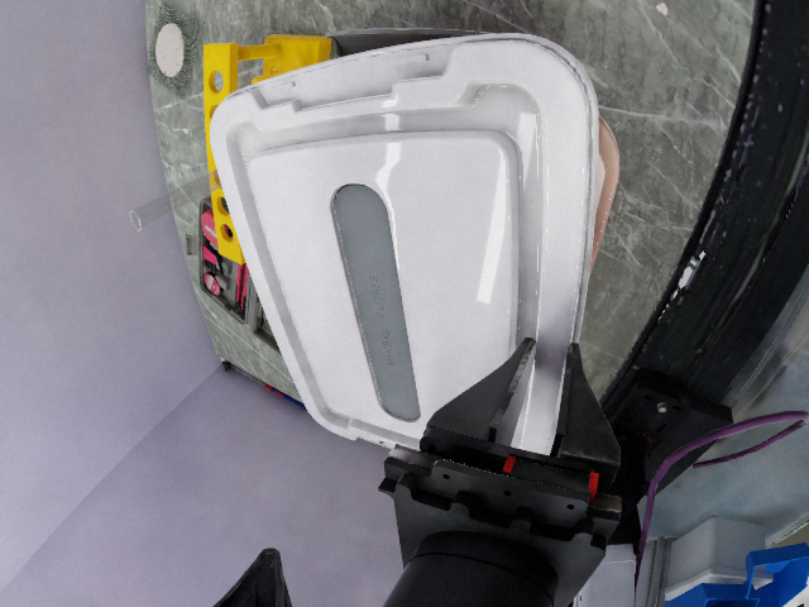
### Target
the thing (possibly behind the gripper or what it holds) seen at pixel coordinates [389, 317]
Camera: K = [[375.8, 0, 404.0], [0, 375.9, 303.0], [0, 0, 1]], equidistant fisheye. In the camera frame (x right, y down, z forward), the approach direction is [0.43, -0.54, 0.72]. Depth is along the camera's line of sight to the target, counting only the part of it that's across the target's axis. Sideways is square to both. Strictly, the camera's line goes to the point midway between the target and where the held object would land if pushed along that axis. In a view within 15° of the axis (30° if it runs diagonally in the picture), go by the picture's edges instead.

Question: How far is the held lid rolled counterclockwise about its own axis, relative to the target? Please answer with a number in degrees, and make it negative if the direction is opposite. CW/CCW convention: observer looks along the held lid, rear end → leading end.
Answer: 11
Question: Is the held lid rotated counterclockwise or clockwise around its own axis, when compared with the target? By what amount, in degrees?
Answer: counterclockwise, 11°
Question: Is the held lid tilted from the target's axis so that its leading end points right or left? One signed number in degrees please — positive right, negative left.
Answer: 0
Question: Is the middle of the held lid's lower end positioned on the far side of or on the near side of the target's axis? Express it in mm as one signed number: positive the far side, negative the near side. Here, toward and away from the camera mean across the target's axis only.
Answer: -11.5
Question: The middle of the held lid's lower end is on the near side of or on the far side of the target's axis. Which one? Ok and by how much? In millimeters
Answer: near side, 11.5 mm
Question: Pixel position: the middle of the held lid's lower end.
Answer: x=395, y=311
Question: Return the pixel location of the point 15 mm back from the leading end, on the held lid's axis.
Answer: x=383, y=325
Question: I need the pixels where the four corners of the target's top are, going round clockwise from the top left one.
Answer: x=238, y=79, x=635, y=116, x=498, y=480, x=295, y=393
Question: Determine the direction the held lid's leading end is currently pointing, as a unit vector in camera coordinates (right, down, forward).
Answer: [0.44, -0.54, 0.72]
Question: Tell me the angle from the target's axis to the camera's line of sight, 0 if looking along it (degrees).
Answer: 47°
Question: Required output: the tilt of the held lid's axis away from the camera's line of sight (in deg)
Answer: 46°
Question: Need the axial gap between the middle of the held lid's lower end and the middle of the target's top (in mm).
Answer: 3.7 mm
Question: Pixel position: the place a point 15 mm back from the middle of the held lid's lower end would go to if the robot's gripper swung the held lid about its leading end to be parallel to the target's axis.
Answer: x=383, y=325
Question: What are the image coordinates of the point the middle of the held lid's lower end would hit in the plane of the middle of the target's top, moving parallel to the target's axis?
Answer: x=397, y=307
